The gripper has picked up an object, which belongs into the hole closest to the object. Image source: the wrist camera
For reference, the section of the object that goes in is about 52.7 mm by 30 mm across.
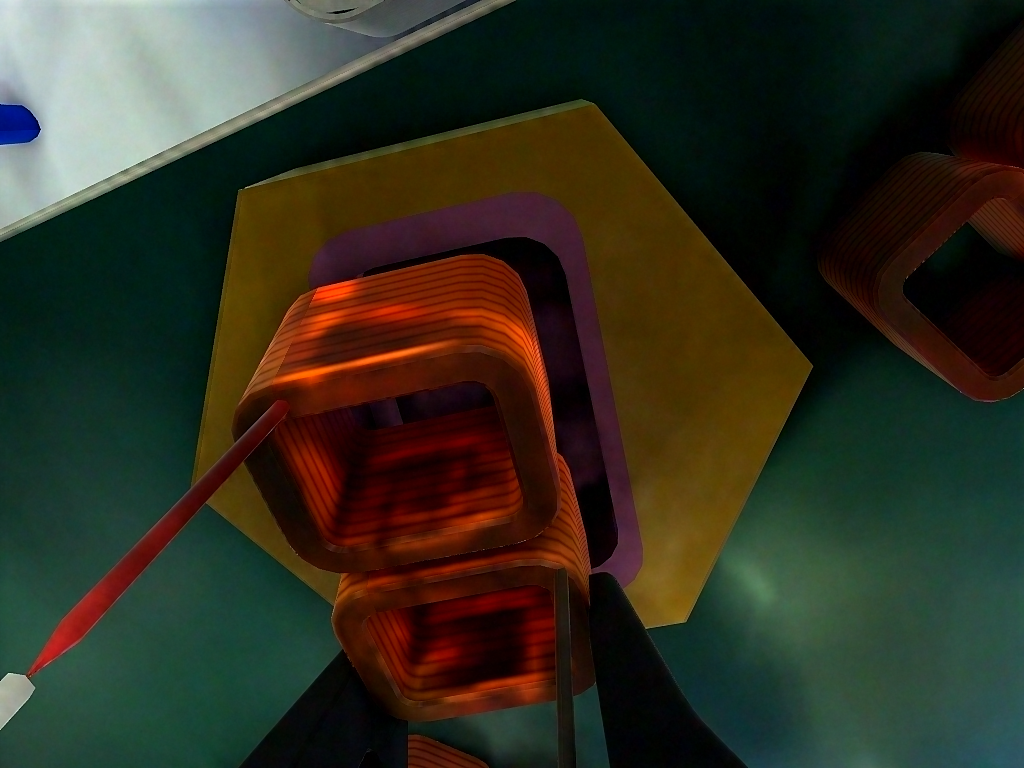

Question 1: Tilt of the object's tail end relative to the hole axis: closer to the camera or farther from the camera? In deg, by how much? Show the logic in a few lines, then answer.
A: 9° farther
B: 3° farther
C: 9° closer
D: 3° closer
Leading end at (450, 446)
30 mm back along its center line: (434, 625)
If it were straight, that would be at (420, 586)
The difference has a component of 38.9 px farther from the camera
At about 8.15 px/mm, that's 38.9 / 8.15 = 4.8 mm
Its tail end leans asin(4.8 / 30) = 9° that way, so its leading end points closer to the camera
Final answer: A
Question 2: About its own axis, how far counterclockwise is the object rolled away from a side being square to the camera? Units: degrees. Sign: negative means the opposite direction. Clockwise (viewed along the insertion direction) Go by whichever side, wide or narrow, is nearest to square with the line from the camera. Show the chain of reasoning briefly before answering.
Across its leading end, its midline runs from (344, 467) to (559, 424)
Square to the camera, that would run from (338, 437) to (560, 455)
So it's rolled about 20° counterclockwise
Final answer: 20
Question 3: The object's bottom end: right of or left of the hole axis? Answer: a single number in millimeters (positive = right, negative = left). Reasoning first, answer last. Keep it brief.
Leading end at (450, 446), hole at (487, 432)
Gap along the axis ≈ 7.4 mm
Pushed straight in, it lands at (455, 422)
Its miss has a component of 33.5 px left
Scale that way ≈ 6.93 px/mm
Offset = 33.5 / 6.93 = 4.8 mm
Final answer: -4.8
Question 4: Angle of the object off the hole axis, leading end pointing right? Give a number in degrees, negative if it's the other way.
-4
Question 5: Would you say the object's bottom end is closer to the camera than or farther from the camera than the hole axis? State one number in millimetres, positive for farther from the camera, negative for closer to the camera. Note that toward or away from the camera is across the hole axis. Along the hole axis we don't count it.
-0.8
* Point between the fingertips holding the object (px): (492, 633)
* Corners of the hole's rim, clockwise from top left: (327, 278), (555, 226), (625, 565), (433, 599)
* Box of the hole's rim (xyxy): [327, 226, 625, 599]
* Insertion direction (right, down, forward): [0.02, -0.38, 0.92]
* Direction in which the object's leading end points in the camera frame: [-0.02, -0.53, 0.85]
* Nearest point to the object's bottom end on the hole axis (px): (485, 456)
